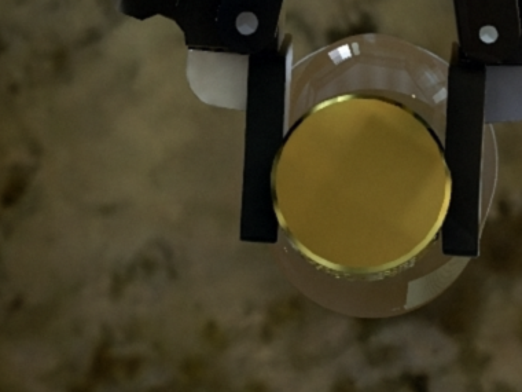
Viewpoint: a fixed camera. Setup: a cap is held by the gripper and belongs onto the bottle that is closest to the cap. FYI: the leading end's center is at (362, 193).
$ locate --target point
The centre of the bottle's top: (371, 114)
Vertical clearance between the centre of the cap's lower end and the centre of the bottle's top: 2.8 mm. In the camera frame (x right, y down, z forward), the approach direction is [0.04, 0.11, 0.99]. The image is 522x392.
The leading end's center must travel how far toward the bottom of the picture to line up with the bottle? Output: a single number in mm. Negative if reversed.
-16.1
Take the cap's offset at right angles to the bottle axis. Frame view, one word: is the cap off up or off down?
down
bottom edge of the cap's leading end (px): (362, 281)
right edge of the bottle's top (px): (454, 113)
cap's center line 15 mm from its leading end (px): (361, 184)
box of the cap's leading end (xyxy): [274, 107, 450, 281]
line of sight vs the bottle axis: 8.0°
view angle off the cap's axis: 6.7°
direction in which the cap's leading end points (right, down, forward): [0.06, 0.11, 0.99]
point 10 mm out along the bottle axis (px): (371, 107)
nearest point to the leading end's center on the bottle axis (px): (371, 112)
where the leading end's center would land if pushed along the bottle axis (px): (362, 195)
